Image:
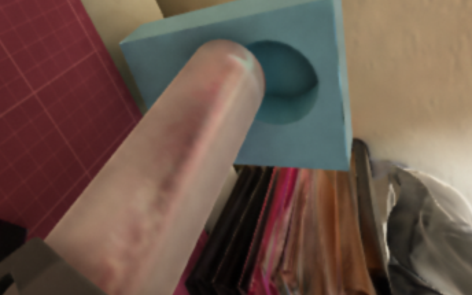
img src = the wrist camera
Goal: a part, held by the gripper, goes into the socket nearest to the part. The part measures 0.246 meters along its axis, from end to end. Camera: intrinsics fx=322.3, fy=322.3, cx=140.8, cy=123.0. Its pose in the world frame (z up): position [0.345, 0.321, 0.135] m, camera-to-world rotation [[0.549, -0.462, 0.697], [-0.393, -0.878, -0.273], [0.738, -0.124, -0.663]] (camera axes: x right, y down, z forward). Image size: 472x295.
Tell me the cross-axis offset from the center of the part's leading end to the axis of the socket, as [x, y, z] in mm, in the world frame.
[1.6, -9.8, 18.5]
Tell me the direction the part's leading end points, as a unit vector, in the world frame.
[0.99, 0.17, 0.01]
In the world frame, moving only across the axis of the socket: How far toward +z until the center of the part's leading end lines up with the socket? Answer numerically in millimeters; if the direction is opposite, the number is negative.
19
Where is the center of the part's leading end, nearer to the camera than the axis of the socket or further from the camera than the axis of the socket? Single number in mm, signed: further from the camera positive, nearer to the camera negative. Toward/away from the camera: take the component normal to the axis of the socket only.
5
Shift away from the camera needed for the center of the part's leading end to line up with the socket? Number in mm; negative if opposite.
-5
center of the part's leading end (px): [227, 79]
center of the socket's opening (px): [270, 85]
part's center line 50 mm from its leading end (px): [188, 140]
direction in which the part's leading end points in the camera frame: [0.49, -0.60, 0.63]
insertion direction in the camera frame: [0.48, -0.60, 0.64]
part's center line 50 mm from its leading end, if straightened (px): [190, 140]
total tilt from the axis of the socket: 1 deg
